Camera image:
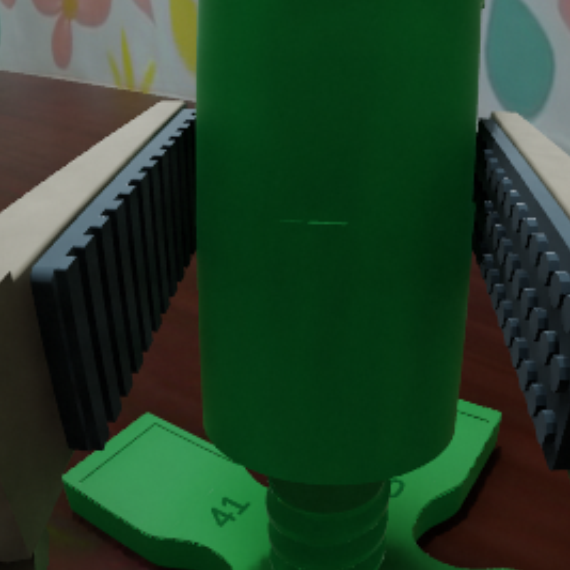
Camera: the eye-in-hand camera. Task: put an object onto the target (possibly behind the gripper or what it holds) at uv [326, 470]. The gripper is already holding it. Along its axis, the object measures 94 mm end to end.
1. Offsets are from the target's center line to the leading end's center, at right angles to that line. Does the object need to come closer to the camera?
No.
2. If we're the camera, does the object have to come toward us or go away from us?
away from us
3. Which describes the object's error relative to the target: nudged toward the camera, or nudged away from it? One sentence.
It's nudged toward the camera.
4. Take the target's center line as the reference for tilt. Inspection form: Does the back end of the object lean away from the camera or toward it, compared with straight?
The back end leans 12° away from the camera.
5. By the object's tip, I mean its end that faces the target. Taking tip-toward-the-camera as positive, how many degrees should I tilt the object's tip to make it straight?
-12 degrees
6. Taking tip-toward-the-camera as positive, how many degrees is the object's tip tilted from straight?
12 degrees
